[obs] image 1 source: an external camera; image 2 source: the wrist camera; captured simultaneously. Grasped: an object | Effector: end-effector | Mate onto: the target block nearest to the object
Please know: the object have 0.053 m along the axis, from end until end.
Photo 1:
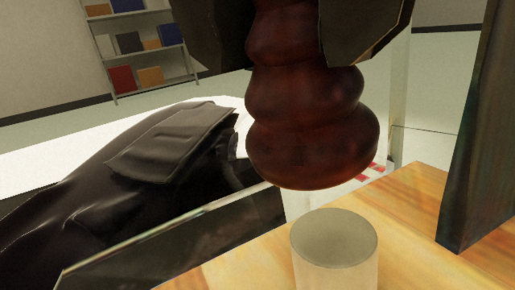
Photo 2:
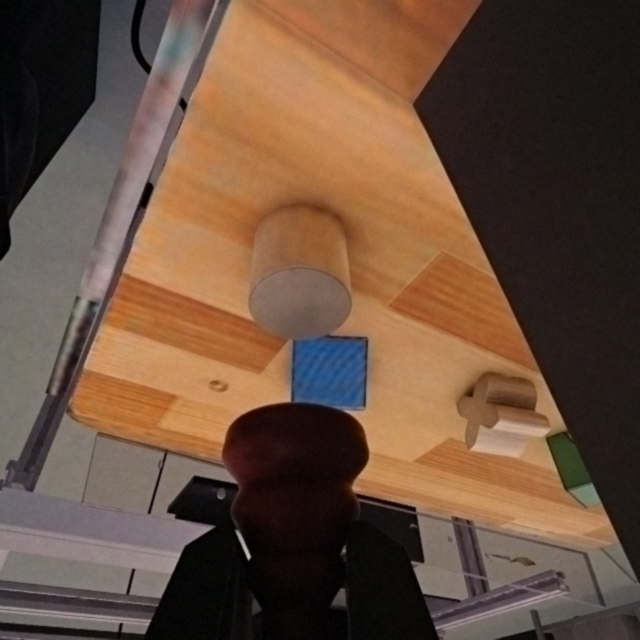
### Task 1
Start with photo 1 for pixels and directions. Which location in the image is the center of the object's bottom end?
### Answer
(312, 156)

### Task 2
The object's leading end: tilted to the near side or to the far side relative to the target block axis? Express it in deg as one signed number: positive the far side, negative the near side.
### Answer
+8.2

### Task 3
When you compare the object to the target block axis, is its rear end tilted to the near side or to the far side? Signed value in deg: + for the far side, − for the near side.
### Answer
-8.2

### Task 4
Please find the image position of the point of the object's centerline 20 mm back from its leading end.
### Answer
(301, 87)

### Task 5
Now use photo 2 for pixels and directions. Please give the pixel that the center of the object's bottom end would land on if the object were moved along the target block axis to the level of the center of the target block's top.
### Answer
(296, 325)

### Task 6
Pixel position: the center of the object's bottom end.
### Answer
(296, 424)

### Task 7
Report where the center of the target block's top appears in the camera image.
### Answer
(300, 307)

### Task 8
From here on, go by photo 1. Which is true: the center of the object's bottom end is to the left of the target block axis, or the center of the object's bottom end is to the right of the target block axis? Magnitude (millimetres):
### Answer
4 mm left

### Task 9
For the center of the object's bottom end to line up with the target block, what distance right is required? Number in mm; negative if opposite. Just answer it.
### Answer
+4

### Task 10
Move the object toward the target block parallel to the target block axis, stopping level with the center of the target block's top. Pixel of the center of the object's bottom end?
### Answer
(320, 246)

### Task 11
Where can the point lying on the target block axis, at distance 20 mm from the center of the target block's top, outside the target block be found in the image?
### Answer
(328, 182)

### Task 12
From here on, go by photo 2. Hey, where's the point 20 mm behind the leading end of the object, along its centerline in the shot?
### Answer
(295, 512)

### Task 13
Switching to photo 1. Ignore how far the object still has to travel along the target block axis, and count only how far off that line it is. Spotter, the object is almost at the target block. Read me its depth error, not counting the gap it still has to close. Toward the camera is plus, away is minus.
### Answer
+6 mm

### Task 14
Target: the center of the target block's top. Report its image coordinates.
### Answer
(331, 232)
